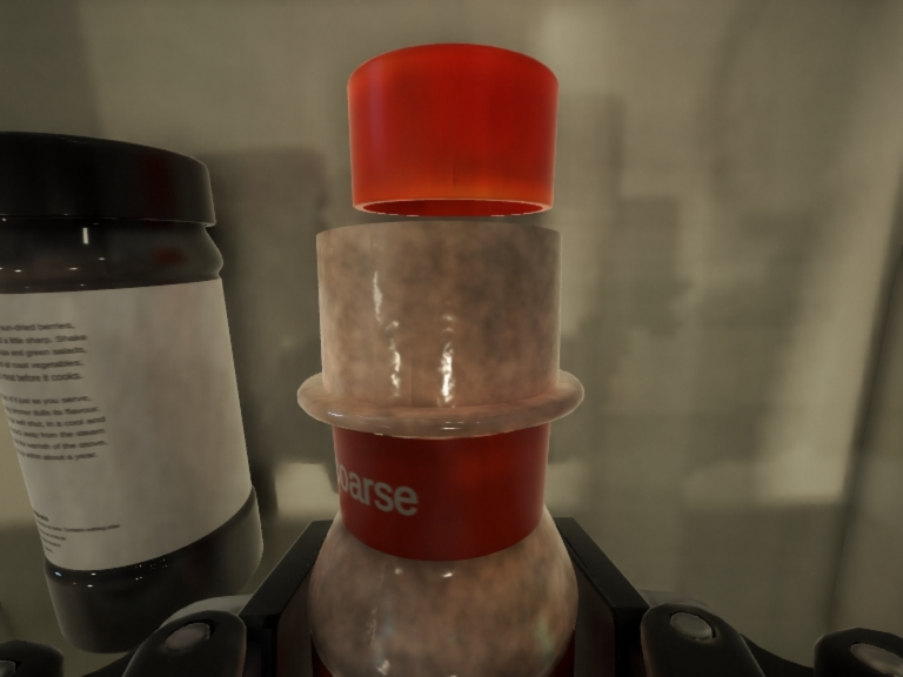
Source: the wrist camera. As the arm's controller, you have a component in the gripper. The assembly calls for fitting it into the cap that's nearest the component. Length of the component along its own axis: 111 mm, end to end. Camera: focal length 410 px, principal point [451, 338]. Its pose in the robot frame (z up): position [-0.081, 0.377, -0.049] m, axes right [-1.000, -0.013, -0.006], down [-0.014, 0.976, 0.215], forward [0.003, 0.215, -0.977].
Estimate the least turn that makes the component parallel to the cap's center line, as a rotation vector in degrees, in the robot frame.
[-6, 0, -1]
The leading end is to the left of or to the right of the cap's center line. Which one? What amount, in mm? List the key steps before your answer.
Leading end at [440, 240], cap at [452, 209]
Gap along the axis ≈ 7.0 mm
Pushed straight in, it lands at [440, 194]
Its miss has a component of 12.1 px to the left
Scale that way ≈ 5.34 px/mm
Offset = 12.1 / 5.34 = 2.3 mm
=> Left, 2.3 mm
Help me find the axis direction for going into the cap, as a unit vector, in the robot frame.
[0.01, -1.00, 0.00]
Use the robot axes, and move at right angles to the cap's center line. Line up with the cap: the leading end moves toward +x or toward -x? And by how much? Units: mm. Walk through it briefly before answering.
Move to the right ≈ 2.3 mm, along [-1.00, -0.01, -0.02]
Move away from the viewer ≈ 26.6 mm, along [0.02, 0.00, -1.00]
x: 2.3 × -1.0 + 26.6 × 0.02 = -1.8 mm
=> -x, 1.8 mm
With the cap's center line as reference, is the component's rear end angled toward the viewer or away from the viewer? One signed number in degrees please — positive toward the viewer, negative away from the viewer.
6
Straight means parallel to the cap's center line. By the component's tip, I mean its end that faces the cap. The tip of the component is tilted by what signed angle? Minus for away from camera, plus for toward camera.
-6°
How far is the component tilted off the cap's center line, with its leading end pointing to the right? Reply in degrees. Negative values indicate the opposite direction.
-1
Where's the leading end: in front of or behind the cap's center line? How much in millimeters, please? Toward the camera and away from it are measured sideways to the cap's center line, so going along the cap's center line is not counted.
Can't tell exactly from this view: somewhere between 29.0 mm in front and 17.0 mm in front. I'd look again from closer, or from another side.
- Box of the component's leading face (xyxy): [316, 220, 562, 251]
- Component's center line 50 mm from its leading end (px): [443, 534]
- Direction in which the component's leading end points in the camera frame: [-0.01, -0.99, -0.12]
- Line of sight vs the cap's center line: 85 degrees
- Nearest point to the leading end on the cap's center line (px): [452, 242]
